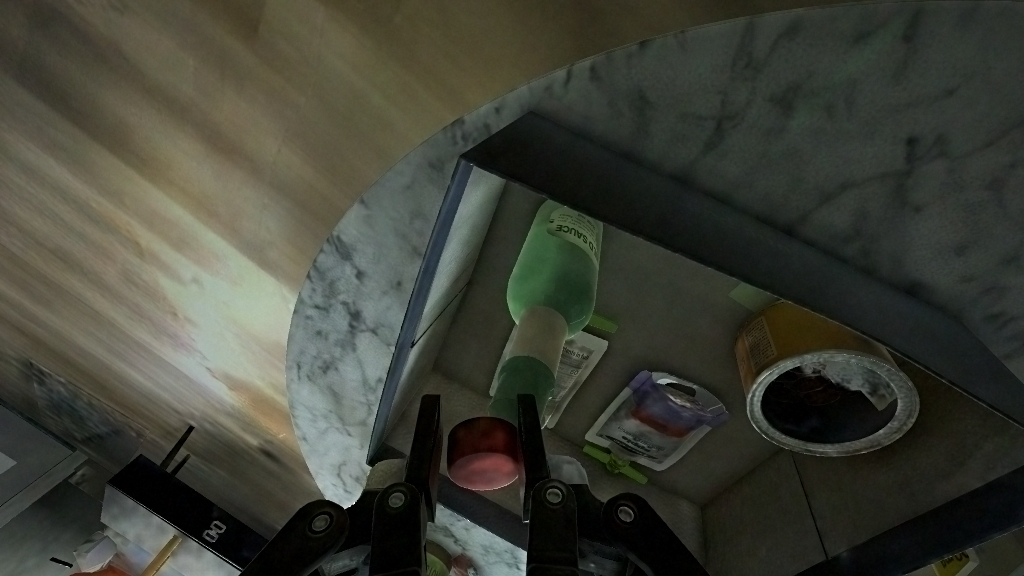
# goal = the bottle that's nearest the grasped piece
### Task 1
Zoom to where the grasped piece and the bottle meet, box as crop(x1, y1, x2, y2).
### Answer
crop(410, 350, 550, 490)
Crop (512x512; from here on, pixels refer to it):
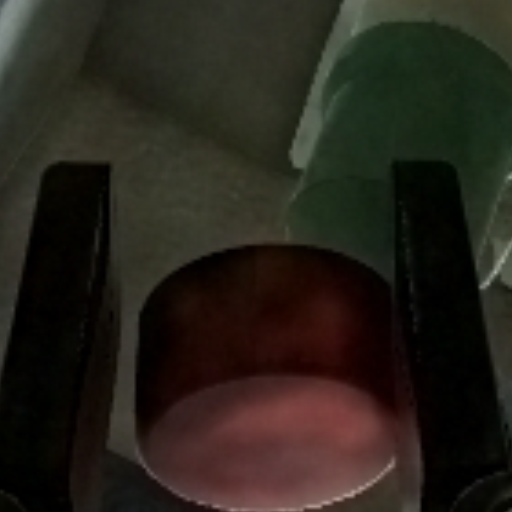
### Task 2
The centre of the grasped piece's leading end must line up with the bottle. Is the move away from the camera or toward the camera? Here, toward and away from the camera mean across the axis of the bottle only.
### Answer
Toward
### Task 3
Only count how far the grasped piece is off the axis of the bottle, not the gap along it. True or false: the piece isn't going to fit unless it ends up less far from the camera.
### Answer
True
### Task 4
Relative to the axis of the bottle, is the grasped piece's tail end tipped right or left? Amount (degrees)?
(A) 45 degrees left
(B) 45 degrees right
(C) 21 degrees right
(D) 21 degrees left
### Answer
C
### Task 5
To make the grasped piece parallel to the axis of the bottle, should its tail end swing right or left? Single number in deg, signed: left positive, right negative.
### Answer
21
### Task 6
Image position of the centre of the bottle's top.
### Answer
[378, 251]
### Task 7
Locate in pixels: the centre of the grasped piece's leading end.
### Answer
[270, 322]
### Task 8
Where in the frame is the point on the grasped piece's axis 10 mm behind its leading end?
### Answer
[272, 414]
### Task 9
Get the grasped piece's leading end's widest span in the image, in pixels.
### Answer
262
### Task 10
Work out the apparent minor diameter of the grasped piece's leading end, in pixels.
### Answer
153
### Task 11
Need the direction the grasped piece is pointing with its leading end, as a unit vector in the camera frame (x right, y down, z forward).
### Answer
[-0.07, -0.59, 0.80]
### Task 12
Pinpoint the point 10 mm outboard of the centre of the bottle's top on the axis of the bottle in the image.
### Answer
[350, 326]
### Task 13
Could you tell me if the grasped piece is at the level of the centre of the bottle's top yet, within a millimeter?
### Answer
No
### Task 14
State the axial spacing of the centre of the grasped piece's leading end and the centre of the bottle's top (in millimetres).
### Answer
11.6
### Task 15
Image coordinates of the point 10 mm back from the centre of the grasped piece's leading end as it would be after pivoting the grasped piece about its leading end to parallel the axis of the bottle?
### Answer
[235, 405]
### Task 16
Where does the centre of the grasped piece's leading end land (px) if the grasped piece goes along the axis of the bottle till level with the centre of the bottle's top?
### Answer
[307, 235]
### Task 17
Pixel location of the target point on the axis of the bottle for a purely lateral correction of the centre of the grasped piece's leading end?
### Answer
[345, 340]
